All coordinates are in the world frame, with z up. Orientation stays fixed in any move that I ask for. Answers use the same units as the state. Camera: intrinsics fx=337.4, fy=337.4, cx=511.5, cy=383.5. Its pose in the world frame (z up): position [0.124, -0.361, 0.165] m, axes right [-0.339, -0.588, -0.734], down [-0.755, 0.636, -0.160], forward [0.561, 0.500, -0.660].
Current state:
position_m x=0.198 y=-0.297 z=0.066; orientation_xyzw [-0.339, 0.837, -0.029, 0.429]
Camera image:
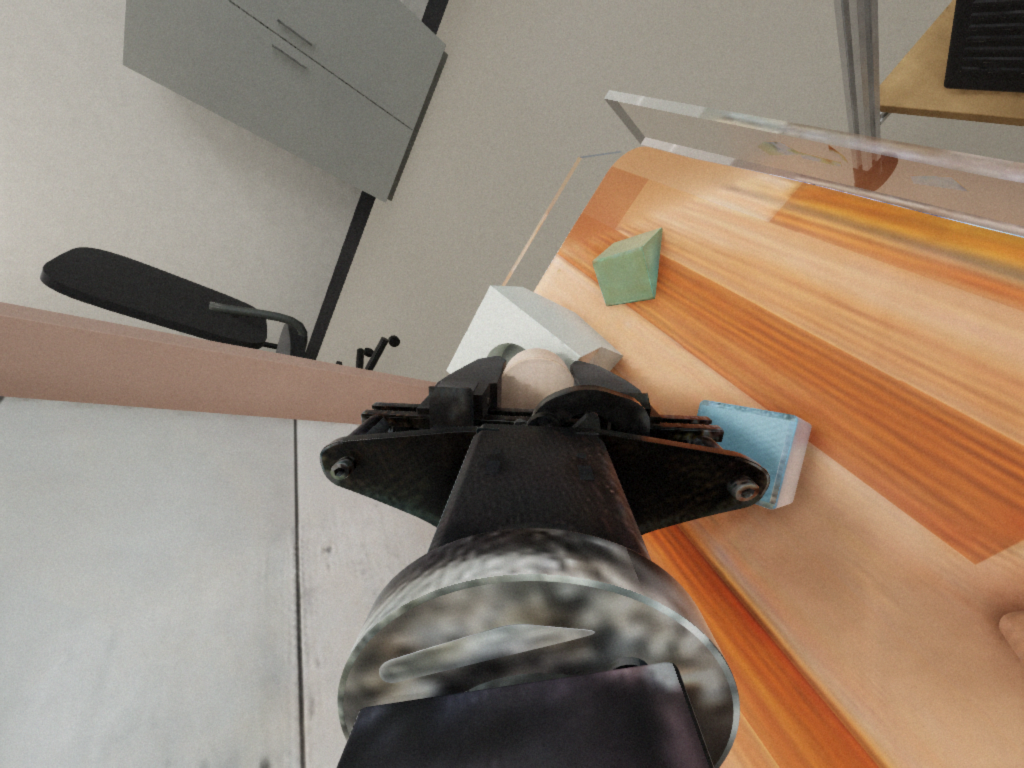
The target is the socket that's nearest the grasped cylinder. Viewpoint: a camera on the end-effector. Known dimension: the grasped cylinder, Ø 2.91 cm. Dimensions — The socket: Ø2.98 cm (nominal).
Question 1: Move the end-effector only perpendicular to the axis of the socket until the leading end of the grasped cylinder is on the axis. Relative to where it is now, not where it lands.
x=0.011 y=0.012 z=0.006

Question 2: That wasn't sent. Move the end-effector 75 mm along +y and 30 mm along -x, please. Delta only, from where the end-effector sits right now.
x=-0.030 y=0.075 z=0.000
